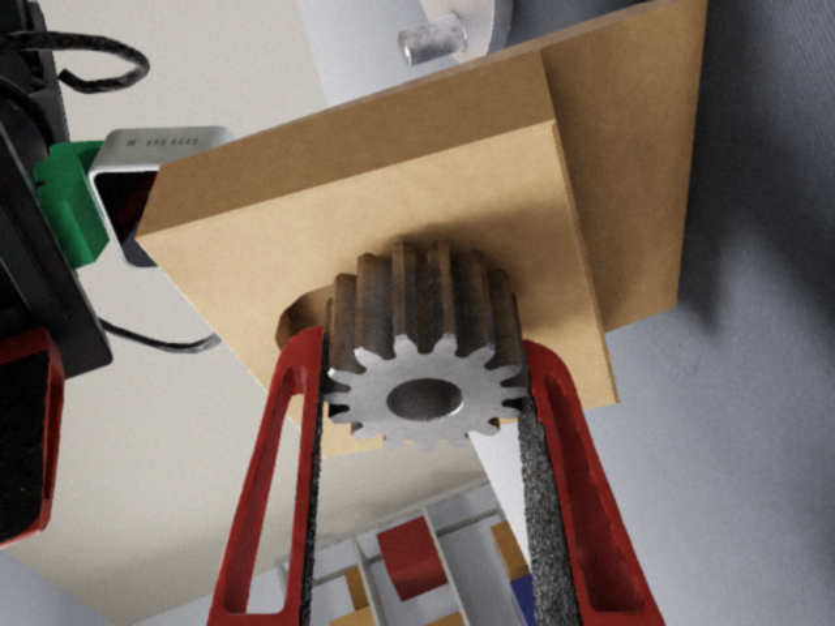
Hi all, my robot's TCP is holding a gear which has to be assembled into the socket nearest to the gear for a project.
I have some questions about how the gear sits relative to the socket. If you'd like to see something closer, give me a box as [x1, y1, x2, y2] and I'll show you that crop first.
[160, 10, 650, 500]
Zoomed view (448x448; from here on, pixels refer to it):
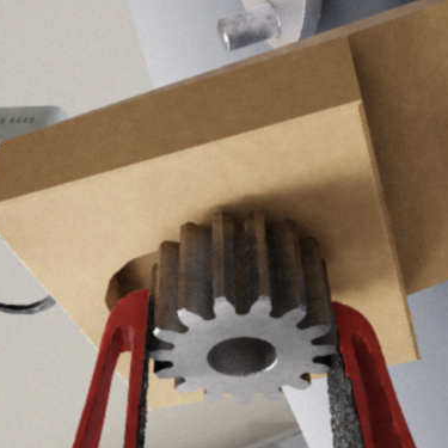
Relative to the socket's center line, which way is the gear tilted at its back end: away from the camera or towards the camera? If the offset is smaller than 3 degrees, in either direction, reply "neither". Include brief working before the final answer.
If it were straight, the gear would be seen about 48° from end-on
It's seen about 49° from end-on
Its back end leans 49 - 48 = 1° away from the camera, so its leading end points towards the camera
Final answer: neither
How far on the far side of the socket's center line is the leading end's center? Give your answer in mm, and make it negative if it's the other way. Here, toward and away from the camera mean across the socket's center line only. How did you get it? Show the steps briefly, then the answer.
Leading end at (238, 270), socket at (189, 304)
Gap along the axis ≈ 2.4 mm
Pushed straight in, it lands at (238, 263)
Its miss has a component of 41.8 px towards the camera
Scale that way ≈ 2.53 px/mm
Offset = 41.8 / 2.53 = 16.5 mm
Final answer: -16.5
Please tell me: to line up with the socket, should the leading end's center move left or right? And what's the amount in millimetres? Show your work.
Leading end at (238, 270), socket at (189, 304)
Gap along the axis ≈ 2.4 mm
Pushed straight in, it lands at (238, 263)
Its miss has a component of 49.0 px right
Scale that way ≈ 3.91 px/mm
Offset = 49.0 / 3.91 = 12.5 mm
Final answer: 12.5 mm left
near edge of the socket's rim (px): (187, 246)
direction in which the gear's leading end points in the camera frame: [-0.03, -0.76, 0.65]
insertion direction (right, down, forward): [-0.01, -0.75, 0.66]
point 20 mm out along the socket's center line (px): (186, 368)
